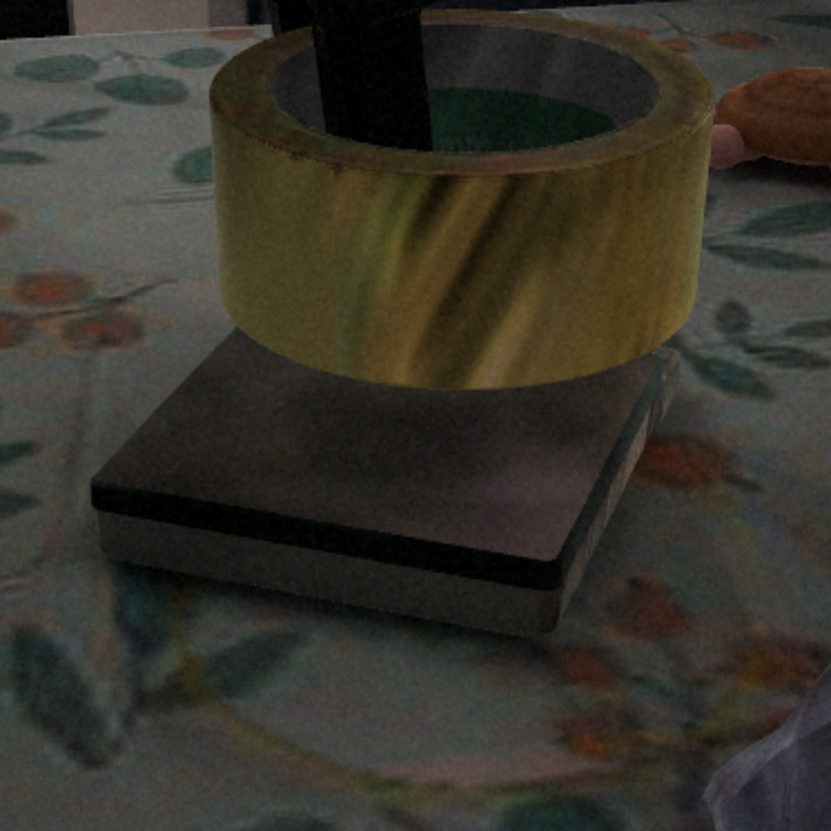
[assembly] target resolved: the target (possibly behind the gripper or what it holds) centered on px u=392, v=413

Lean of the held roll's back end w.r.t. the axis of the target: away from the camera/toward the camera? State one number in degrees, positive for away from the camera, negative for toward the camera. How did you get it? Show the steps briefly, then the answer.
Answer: If it were straight, the held roll would be seen about 67° from end-on
It's seen about 66° from end-on
Its back end leans 67 - 66 = 1° toward the camera, so its lower end points away from the camera
Final answer: -1

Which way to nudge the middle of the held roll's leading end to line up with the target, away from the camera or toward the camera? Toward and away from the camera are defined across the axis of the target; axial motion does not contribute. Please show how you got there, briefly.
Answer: Lower end at [455, 282], target at [392, 413]
Gap along the axis ≈ 23.1 mm
Pushed straight on, it lands at [452, 382]
Its miss has a component of 32.5 px away from the camera
Scale that way ≈ 2.09 px/mm
Offset = 32.5 / 2.09 = 15.6 mm
Final answer: toward

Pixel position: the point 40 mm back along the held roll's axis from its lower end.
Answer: [460, 96]

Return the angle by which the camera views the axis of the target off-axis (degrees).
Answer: 63°

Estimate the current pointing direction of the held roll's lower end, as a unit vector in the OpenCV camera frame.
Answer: [0.01, 0.82, 0.57]
